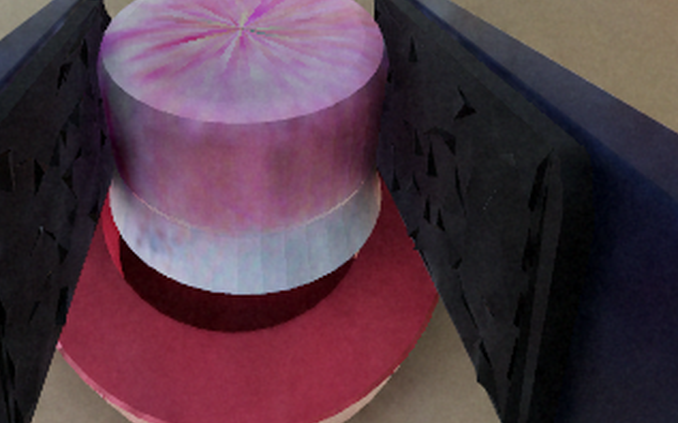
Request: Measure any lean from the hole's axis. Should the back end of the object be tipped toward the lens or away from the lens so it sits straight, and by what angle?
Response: Toward the lens, 19°

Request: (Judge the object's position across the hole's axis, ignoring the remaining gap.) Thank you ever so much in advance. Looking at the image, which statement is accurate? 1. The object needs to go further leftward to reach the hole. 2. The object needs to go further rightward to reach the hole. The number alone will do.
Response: 1

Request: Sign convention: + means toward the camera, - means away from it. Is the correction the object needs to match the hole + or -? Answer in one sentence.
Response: The correction is -.

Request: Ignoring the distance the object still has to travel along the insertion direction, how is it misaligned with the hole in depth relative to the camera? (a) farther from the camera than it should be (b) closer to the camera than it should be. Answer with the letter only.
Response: b

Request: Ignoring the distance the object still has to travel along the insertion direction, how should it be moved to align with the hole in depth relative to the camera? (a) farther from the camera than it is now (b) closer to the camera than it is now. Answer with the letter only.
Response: a

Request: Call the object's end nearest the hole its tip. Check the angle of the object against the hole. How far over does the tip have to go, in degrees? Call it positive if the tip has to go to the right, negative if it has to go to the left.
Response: +2°

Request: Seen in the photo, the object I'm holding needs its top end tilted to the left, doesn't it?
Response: Yes

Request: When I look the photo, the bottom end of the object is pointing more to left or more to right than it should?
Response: left
